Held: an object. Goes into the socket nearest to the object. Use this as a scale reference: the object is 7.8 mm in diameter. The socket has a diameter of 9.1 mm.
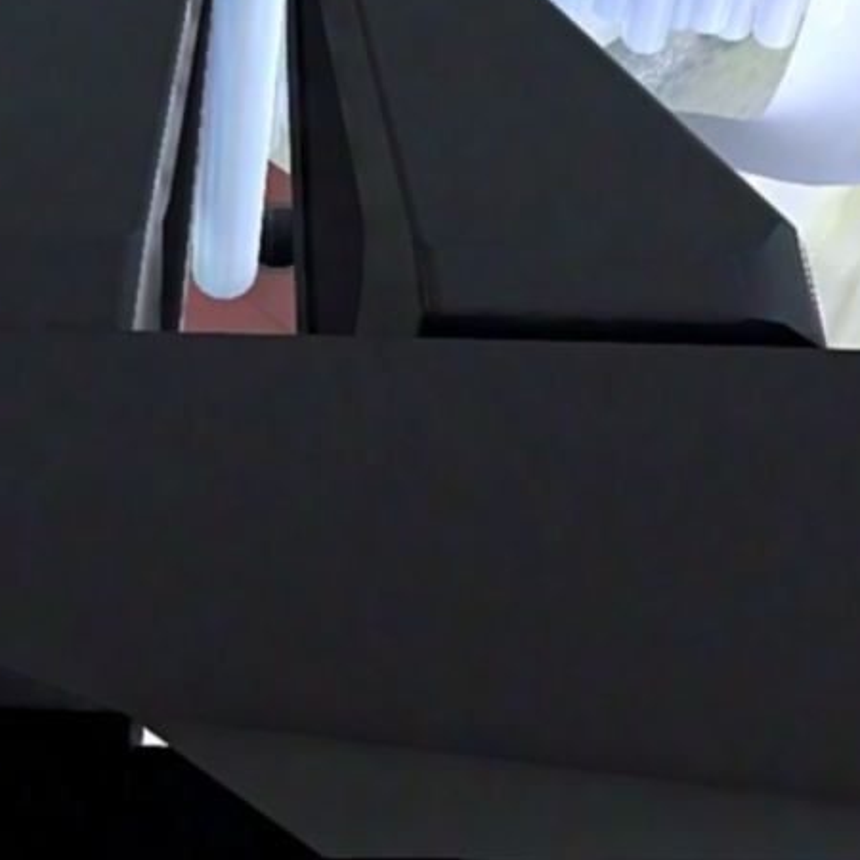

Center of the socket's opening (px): (279, 237)
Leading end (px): (224, 271)
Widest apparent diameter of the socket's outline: 72 px
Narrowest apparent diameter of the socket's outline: 60 px
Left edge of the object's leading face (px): (191, 272)
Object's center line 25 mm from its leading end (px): (232, 161)
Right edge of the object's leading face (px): (256, 271)
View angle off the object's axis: 28.7°
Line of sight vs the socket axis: 34.3°
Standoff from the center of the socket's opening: 3 mm
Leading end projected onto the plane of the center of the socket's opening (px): (225, 287)
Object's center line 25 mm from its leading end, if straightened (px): (217, 146)
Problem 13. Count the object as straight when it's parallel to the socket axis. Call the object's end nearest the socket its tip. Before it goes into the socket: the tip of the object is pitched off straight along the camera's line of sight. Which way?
Away from the lens
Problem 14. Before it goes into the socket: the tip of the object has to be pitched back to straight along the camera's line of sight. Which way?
Toward the lens
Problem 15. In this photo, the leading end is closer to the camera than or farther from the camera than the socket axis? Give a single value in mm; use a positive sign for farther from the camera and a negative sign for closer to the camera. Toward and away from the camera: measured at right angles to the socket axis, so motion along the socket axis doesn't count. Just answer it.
-7
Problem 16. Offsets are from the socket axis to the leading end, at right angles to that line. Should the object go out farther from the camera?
Yes
